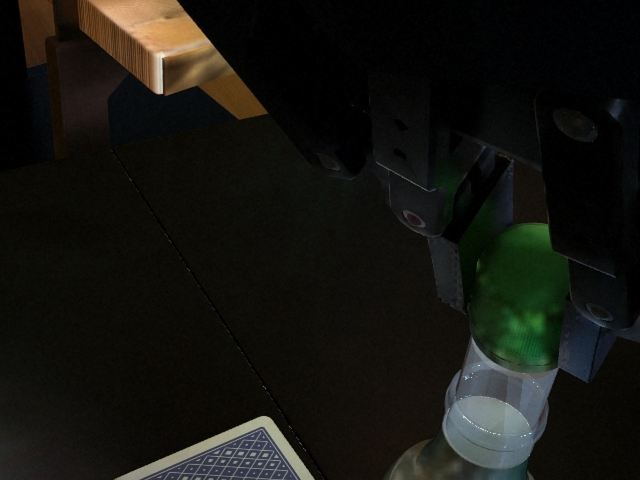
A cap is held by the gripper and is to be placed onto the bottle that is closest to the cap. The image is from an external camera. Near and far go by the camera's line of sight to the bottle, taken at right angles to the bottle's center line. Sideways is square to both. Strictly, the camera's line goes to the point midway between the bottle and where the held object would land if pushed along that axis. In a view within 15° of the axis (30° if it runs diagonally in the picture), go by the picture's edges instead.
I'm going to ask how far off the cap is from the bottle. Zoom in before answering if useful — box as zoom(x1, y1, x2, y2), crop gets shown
zoom(370, 180, 630, 440)
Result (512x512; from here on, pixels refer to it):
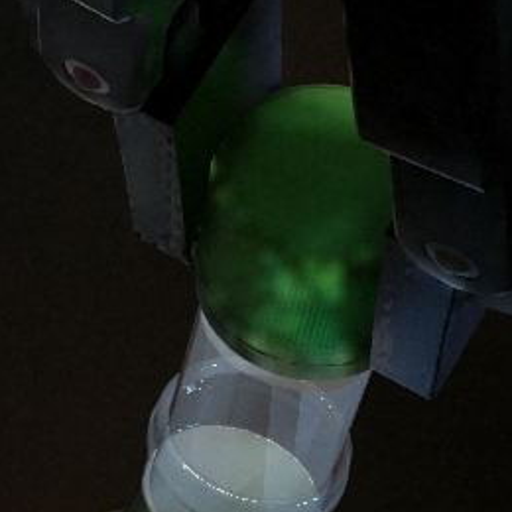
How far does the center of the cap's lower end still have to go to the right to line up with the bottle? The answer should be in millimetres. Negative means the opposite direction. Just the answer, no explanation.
-0.5
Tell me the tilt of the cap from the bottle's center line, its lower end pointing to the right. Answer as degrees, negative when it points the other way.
3
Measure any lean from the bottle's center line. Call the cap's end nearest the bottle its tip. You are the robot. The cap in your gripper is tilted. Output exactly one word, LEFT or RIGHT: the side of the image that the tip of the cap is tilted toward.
RIGHT
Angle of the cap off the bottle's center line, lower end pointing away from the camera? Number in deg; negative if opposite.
14
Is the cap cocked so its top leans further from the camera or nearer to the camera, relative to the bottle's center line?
nearer
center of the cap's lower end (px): (305, 287)
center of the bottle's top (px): (289, 323)
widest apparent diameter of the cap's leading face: 223 px
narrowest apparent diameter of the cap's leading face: 180 px
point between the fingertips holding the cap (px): (324, 246)
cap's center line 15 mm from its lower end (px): (322, 211)
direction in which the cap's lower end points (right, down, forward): [0.04, 0.62, 0.78]
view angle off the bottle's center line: 47°
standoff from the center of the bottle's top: 5.0 mm
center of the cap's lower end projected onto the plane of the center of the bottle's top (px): (295, 317)
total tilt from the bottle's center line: 14°
